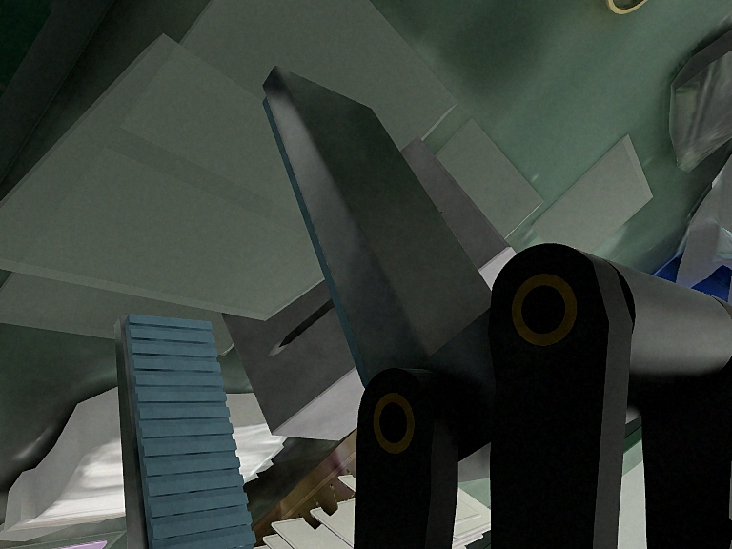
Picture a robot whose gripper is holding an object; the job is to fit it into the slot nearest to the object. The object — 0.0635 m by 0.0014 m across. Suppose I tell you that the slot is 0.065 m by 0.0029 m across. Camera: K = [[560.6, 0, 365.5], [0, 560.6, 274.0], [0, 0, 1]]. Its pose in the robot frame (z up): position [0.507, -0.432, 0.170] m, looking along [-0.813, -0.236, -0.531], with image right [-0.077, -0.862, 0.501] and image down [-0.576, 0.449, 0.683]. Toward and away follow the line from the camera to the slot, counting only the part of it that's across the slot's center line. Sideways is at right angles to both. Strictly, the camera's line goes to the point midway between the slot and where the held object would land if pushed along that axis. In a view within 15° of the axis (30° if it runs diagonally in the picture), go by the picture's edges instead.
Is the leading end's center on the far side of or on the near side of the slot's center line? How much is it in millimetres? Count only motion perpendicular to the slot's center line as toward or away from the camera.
1.5 mm to the near side
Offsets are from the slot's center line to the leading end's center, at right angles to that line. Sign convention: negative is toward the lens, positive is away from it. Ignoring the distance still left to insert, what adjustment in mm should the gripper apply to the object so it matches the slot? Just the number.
1.5
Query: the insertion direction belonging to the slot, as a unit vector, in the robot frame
[-0.88, -0.48, 0.00]
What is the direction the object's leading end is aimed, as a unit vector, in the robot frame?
[-0.83, -0.55, -0.05]
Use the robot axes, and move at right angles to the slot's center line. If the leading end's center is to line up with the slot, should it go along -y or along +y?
+y
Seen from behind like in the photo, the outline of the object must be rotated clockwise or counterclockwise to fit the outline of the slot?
counterclockwise
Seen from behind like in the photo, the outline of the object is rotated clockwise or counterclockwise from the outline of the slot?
clockwise
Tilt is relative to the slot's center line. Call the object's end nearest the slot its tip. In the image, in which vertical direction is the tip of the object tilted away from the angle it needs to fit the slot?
Up
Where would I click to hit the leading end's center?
(338, 269)
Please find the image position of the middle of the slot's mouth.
(350, 288)
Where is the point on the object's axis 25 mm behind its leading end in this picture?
(287, 250)
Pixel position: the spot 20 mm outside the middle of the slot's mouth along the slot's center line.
(316, 269)
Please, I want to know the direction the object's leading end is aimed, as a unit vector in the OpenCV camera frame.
[0.52, 0.20, 0.83]
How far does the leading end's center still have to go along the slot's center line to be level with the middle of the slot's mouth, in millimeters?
12.4 mm
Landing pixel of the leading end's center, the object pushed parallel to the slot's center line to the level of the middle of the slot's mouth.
(358, 280)
